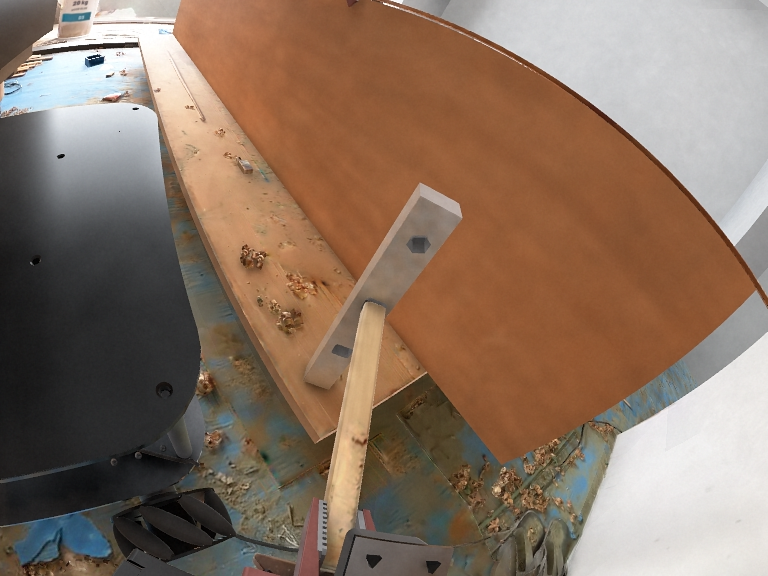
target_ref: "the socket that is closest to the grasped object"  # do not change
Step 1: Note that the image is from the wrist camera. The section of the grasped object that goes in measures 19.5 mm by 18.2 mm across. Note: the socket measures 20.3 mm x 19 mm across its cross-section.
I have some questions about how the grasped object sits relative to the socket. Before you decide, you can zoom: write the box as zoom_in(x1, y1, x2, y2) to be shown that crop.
zoom_in(340, 290, 440, 390)
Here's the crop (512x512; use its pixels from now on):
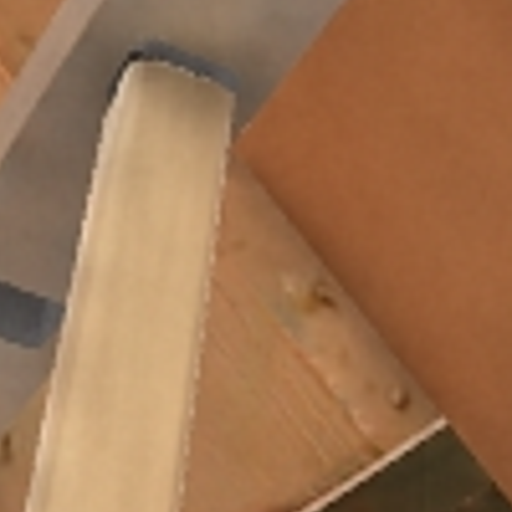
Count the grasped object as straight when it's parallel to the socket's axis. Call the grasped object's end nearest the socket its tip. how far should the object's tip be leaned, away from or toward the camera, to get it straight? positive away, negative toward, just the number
-10°
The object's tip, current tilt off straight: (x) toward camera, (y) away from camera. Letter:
y
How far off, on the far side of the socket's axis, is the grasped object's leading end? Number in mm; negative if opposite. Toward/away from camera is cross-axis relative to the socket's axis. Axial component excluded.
0
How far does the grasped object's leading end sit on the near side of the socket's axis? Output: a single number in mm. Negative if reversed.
0
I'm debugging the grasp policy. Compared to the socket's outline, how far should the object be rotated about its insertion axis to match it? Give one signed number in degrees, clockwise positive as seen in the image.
6°
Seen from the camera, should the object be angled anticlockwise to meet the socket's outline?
No
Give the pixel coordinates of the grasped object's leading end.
[170, 102]
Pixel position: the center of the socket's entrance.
[172, 88]
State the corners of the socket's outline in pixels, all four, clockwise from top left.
[143, 33], [248, 77], [200, 140], [98, 99]
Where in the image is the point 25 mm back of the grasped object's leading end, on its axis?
[155, 192]
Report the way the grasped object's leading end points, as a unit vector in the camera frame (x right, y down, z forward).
[0.07, -0.53, 0.85]
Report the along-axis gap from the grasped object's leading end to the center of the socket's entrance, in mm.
4 mm
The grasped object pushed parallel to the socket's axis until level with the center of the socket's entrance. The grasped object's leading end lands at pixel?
[172, 87]
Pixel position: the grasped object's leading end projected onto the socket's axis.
[170, 103]
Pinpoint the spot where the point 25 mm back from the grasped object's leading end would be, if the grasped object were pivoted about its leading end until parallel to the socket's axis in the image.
[154, 212]
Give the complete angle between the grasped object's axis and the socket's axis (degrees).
10 degrees
